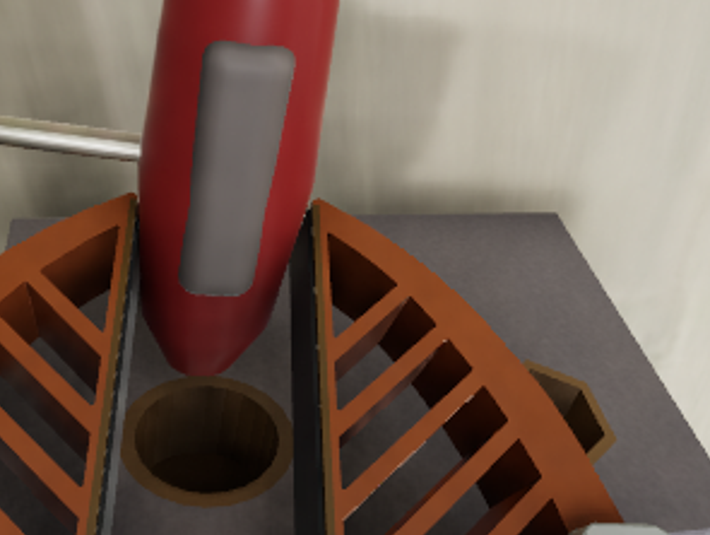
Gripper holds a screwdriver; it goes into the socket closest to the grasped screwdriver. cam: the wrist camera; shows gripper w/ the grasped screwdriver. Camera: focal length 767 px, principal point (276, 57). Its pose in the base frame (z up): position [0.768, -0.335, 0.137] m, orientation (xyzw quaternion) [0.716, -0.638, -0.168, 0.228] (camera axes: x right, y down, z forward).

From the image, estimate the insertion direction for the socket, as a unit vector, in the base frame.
[-1.00, 0.00, 0.00]
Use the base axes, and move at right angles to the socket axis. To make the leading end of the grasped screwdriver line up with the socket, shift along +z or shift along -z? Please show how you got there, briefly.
Move right ≈ 3.2 mm, along [0.00, -1.00, 0.09]
Move to the far side ≈ -6.6 mm, along [0.00, -0.09, -1.00]
z: 3.2 × 0.09 + -6.6 × -1.0 = 6.9 mm
So: +z
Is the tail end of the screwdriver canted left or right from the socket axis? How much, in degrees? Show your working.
Leading end at (199, 356)
50 mm back along its center line: (234, 125)
If it were straight, that would be at (227, 122)
The difference has a component of 7.2 px right
At about 7.43 px/mm, that's 7.2 / 7.43 = 1.0 mm
Its tail end leans asin(1.0 / 50) = 1° that way, so its leading end points left
So: right, 1 degree
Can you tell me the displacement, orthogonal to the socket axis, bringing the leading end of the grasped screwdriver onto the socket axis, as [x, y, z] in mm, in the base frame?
[0.0, -2.6, 6.9]
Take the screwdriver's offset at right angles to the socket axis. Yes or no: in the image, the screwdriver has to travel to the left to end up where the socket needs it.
No
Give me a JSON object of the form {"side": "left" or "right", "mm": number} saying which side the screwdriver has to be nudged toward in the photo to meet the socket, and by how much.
{"side": "right", "mm": 3.2}
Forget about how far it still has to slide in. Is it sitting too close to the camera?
No
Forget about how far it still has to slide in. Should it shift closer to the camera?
Yes
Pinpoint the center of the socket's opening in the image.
(207, 436)
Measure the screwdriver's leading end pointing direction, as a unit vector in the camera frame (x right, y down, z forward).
[-0.15, 0.83, 0.53]
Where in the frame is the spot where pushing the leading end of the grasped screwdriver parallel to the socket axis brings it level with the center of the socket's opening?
(194, 399)
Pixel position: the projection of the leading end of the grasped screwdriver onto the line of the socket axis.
(213, 394)
